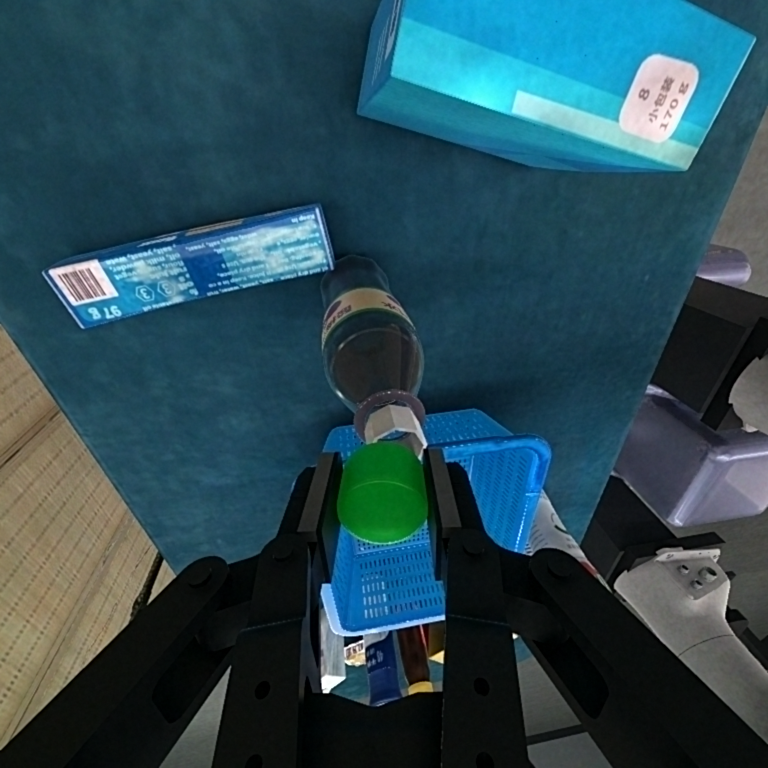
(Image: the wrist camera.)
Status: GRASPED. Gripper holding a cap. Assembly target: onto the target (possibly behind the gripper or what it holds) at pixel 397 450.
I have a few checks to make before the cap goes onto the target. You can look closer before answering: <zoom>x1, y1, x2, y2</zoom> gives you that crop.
<zoom>280, 390, 430, 540</zoom>
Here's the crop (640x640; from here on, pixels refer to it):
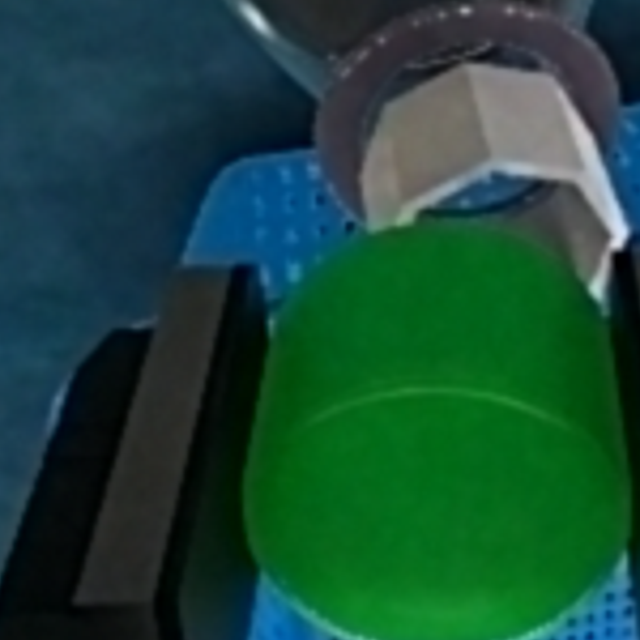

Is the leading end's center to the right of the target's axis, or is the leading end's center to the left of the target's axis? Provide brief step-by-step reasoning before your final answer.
Leading end at x=441, y=365, target at x=503, y=257
Gap along the axis ≈ 16.0 mm
Pushed straight on, it lands at x=416, y=243
Its miss has a component of 80.8 px to the left
Scale that way ≈ 10.17 px/mm
Offset = 80.8 / 10.17 = 7.9 mm
So: left

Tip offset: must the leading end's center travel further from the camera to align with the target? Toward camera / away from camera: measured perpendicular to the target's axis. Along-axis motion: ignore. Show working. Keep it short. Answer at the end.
Leading end at x=441, y=365, target at x=503, y=257
Gap along the axis ≈ 16.0 mm
Pushed straight on, it lands at x=416, y=243
Its miss has a component of 33.9 px nearer to the camera
Scale that way ≈ 7.48 px/mm
Offset = 33.9 / 7.48 = 4.5 mm
So: yes

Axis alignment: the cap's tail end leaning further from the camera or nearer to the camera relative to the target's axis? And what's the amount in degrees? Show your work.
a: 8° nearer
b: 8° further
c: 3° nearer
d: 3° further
If it were straight, the cap would be seen about 48° from end-on
It's seen about 40° from end-on
Its tail end leans 48 - 40 = 8° nearer to the camera, so its leading end points further from the camera
So: a

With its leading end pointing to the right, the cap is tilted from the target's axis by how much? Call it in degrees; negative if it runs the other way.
+8
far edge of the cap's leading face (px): x=470, y=494
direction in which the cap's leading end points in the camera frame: [0.02, -0.43, 0.90]
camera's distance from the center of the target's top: 15.1 cm
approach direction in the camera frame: [-0.15, -0.53, 0.83]
